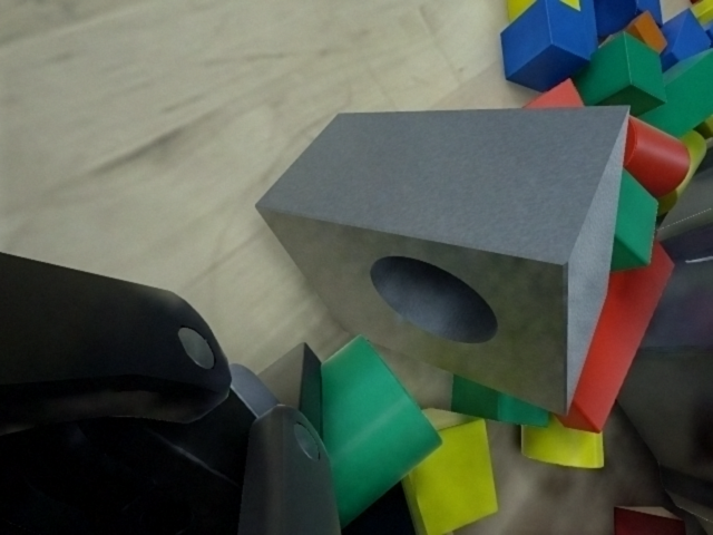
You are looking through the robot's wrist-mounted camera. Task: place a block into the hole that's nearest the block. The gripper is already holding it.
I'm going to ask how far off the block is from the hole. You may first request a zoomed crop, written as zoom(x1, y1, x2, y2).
zoom(240, 150, 610, 520)
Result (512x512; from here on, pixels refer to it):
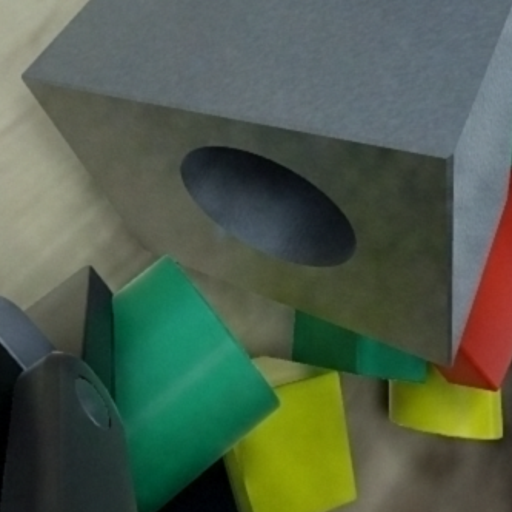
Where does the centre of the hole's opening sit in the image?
(262, 210)
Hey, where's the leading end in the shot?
(222, 325)
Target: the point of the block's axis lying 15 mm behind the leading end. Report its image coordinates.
(150, 383)
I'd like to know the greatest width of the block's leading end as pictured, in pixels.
189 px
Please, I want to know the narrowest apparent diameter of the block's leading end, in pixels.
6 px
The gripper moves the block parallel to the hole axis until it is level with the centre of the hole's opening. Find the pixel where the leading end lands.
(269, 237)
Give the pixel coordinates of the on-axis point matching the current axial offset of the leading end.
(211, 302)
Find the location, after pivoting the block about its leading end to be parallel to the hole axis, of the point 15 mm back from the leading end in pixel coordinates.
(177, 409)
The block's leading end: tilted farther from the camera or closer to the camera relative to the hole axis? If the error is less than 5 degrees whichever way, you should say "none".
Closer
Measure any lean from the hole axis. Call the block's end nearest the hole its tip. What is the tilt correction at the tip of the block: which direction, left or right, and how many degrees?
Left, 22°
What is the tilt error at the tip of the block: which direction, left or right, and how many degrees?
Right, 22°
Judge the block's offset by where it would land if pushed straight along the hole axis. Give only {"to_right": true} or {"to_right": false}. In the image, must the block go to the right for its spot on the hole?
{"to_right": false}
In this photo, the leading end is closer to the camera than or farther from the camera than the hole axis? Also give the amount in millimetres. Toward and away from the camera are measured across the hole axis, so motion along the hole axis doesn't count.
Farther, 8.4 mm
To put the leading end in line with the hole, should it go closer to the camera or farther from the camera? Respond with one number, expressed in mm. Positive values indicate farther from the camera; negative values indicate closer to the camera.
-8.4
